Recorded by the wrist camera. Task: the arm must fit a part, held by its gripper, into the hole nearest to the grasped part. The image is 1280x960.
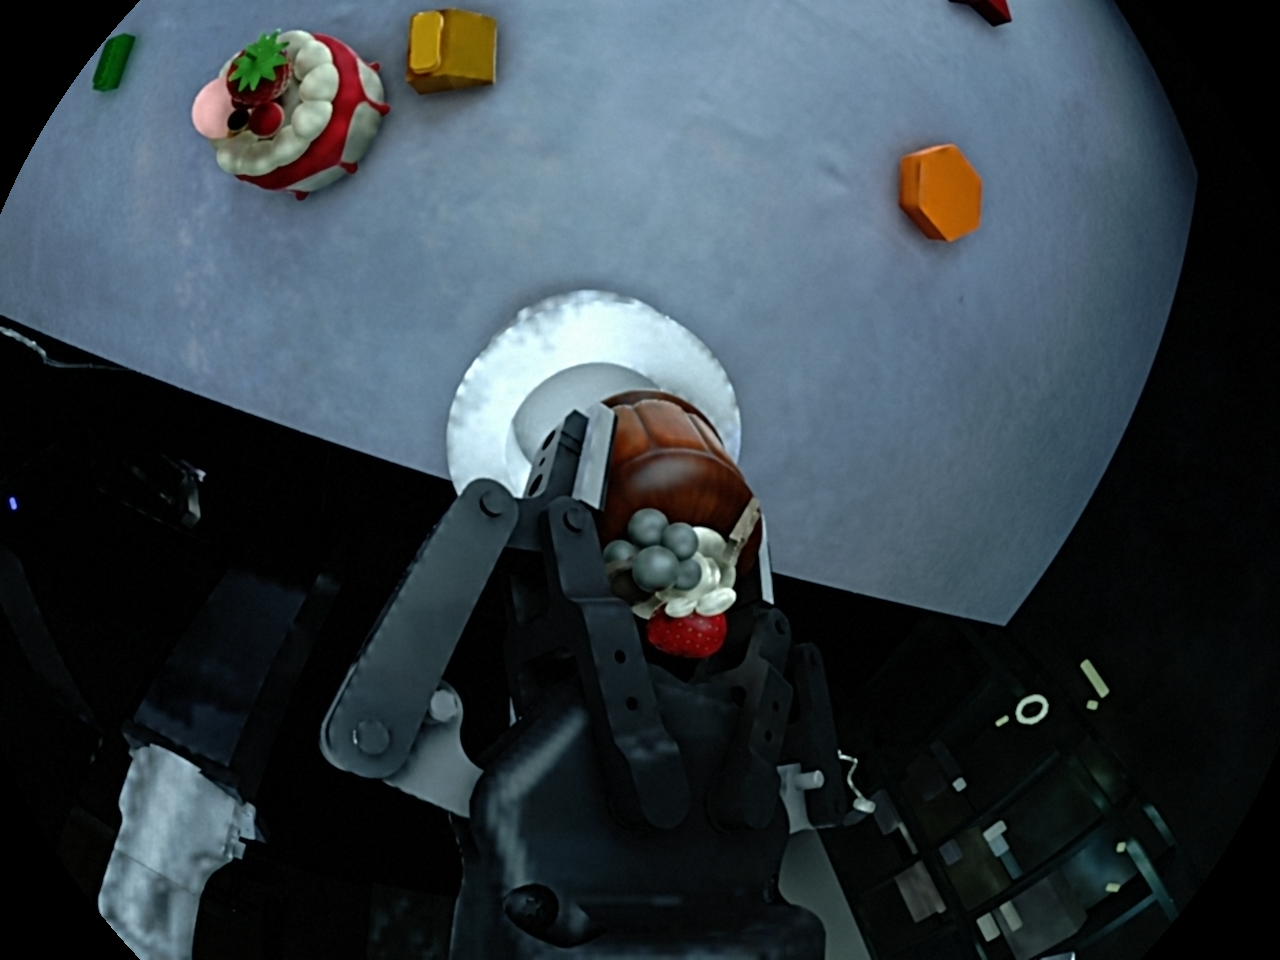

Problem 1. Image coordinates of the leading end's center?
(640, 478)

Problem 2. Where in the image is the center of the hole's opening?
(597, 454)

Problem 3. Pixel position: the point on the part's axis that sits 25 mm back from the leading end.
(658, 512)

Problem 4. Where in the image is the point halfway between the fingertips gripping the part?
(667, 482)

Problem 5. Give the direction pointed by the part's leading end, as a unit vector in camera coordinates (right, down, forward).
[-0.22, -0.41, 0.89]

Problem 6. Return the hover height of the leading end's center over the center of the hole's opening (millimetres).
7.9

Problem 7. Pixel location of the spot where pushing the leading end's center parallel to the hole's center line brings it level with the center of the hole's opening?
(636, 468)

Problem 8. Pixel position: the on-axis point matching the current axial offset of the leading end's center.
(599, 464)

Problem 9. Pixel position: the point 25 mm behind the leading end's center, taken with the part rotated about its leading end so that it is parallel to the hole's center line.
(653, 515)

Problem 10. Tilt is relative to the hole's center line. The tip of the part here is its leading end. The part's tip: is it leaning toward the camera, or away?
away

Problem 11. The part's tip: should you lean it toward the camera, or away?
toward

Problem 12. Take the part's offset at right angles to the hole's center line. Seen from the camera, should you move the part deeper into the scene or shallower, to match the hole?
Shallower

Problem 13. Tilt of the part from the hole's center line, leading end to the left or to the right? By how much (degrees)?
4° left

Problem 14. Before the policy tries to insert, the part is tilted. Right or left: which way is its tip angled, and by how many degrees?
Left, 4 degrees
